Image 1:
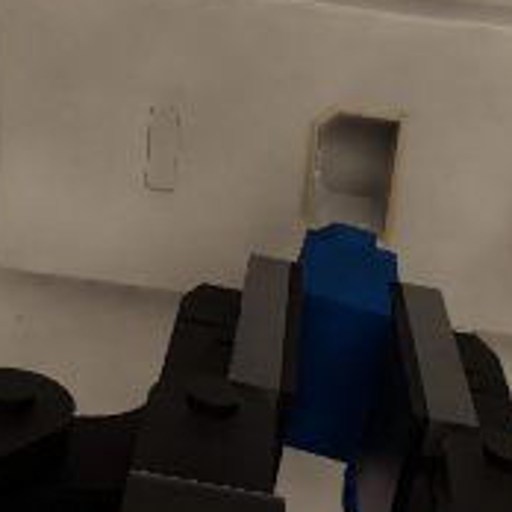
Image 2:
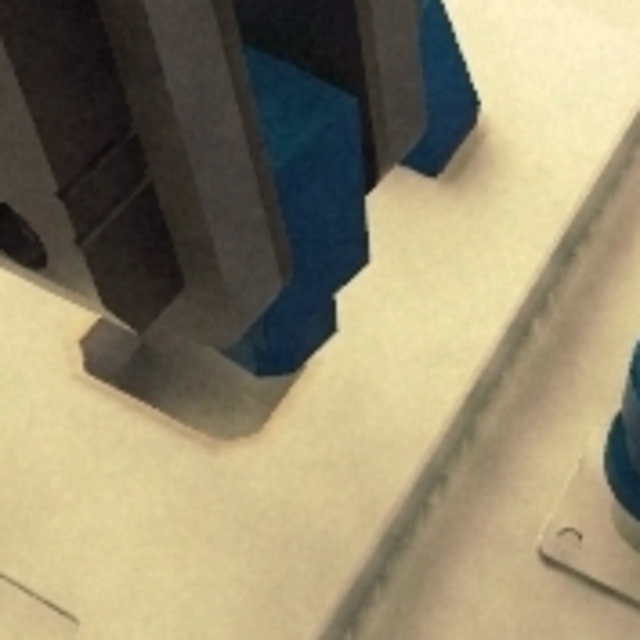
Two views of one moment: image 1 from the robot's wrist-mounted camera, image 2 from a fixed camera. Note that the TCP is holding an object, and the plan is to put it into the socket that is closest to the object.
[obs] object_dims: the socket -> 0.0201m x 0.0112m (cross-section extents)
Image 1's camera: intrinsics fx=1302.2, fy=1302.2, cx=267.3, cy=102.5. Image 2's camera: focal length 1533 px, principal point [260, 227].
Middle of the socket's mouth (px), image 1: [352, 177]
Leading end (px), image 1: [330, 277]
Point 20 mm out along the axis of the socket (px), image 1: [346, 252]
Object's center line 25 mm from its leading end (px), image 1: [329, 375]
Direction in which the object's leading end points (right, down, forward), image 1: [0.05, -0.34, 0.94]
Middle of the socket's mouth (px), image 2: [185, 362]
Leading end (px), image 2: [234, 313]
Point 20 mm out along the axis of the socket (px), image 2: [171, 235]
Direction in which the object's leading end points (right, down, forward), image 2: [0.10, 0.67, 0.73]
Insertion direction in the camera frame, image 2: [0.02, 0.61, 0.79]
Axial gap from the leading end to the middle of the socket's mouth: 15.7 mm
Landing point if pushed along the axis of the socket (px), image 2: [240, 408]
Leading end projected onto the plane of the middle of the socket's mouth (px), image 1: [336, 217]
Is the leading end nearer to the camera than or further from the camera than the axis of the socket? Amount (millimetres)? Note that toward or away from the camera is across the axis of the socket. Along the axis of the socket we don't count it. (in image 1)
Further, 7.1 mm
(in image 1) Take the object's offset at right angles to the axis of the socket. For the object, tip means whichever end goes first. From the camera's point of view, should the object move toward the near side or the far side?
Toward the near side.
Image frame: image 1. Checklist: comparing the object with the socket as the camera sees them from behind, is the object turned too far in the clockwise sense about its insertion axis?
Yes
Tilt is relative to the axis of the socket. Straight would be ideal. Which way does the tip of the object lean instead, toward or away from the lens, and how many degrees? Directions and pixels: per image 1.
Away from the lens, 7°
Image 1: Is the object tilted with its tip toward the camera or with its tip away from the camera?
It's tilted 7° with its tip away from the camera.
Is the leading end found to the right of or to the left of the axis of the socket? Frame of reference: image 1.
Left
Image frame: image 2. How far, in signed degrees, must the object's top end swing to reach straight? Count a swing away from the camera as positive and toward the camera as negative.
-6°
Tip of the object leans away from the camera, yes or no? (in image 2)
No
